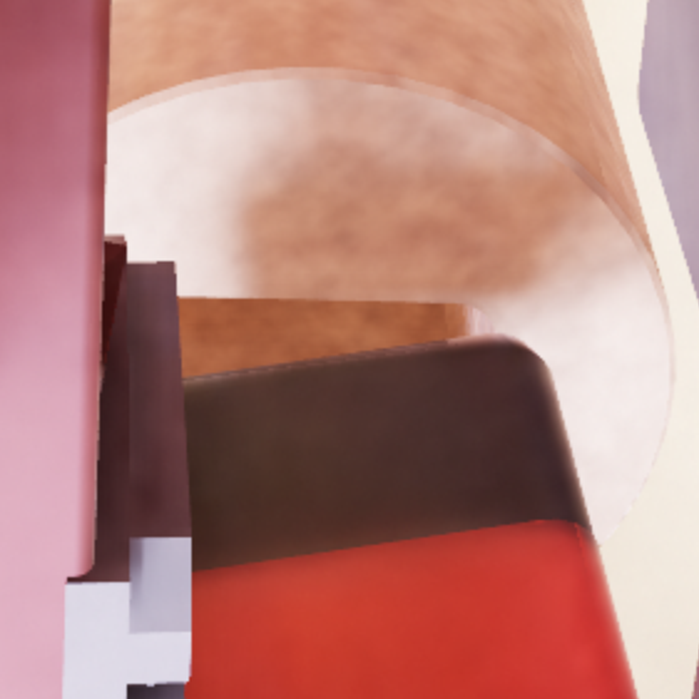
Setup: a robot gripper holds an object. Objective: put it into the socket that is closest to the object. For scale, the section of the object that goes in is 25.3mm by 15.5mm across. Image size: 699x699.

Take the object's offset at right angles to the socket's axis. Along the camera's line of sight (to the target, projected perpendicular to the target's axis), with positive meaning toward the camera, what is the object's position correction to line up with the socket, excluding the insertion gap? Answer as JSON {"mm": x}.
{"mm": -9}

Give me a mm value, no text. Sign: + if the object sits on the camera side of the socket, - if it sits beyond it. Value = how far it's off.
9

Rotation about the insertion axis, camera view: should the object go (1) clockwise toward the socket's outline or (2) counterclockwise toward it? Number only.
1

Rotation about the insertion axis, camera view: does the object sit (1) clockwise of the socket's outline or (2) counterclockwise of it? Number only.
2

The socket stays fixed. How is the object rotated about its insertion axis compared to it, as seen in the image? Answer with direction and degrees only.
counterclockwise 9 degrees

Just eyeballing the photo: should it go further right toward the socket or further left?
It should go further left.

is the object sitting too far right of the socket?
yes

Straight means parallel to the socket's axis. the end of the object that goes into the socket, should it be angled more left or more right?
right

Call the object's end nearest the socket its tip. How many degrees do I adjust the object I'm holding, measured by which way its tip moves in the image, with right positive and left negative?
4°

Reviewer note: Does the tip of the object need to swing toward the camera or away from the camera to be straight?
The tip needs to swing 5° away from the camera.
